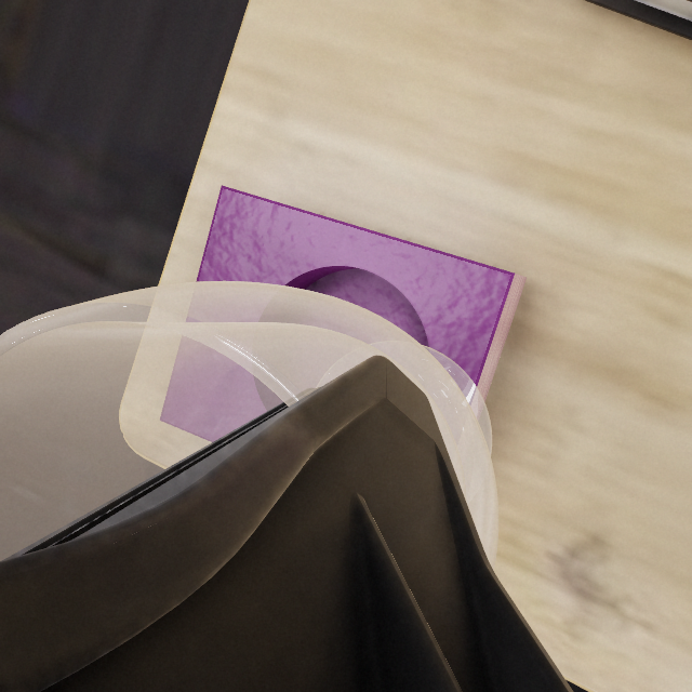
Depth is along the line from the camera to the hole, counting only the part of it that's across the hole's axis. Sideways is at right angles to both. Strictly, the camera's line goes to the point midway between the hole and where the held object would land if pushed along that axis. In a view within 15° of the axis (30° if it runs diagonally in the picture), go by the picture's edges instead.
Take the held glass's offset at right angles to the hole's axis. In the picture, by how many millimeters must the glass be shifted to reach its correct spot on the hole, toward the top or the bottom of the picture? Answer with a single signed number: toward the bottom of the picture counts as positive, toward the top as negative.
-28.5 mm
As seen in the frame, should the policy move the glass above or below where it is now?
Above
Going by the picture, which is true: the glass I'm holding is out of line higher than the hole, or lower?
lower
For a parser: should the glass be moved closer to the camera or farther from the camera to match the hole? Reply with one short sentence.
It should be moved farther from the camera.
